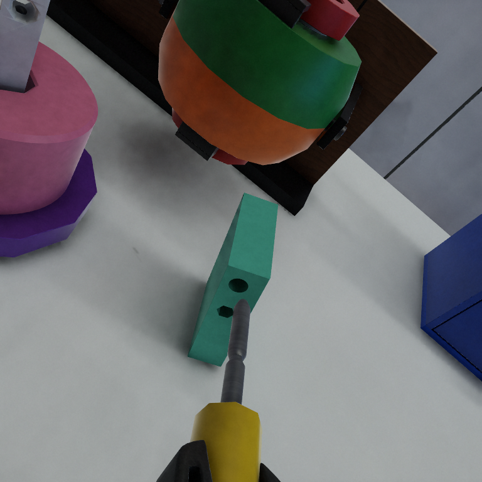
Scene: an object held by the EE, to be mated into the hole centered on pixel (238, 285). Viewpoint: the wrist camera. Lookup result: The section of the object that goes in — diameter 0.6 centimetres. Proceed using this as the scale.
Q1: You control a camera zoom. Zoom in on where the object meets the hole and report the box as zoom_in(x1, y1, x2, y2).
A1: zoom_in(180, 210, 350, 380)
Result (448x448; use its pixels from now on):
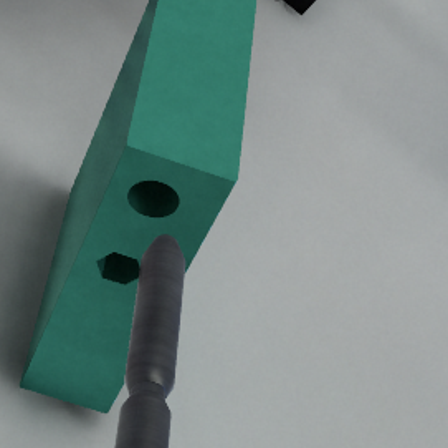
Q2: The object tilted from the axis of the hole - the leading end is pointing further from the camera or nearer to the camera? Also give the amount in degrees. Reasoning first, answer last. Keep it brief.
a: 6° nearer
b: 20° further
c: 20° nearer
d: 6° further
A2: If it were straight, the object would be seen about 48° from end-on
It's seen about 42° from end-on
Its rear end leans 48 - 42 = 6° nearer to the camera, so its leading end points further from the camera
=> d
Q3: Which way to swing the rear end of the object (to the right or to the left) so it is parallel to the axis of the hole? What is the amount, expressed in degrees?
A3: Left, 2°
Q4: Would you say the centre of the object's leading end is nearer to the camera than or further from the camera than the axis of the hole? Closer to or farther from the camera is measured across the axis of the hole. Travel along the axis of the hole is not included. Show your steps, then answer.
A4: Leading end at x=165, y=242, hole at x=153, y=199
Gap along the axis ≈ 16.7 mm
Pushed straight in, it lands at x=179, y=158
Its miss has a component of 44.9 px nearer to the camera
Scale that way ≈ 4.67 px/mm
Offset = 44.9 / 4.67 = 9.6 mm
=> Nearer
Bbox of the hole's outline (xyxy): [127, 180, 179, 217]
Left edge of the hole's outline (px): x=127, y=194
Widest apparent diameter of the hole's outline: 53 px
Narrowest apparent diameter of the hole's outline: 36 px
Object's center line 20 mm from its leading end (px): x=152, y=352
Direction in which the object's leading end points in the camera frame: [0.08, -0.55, 0.83]
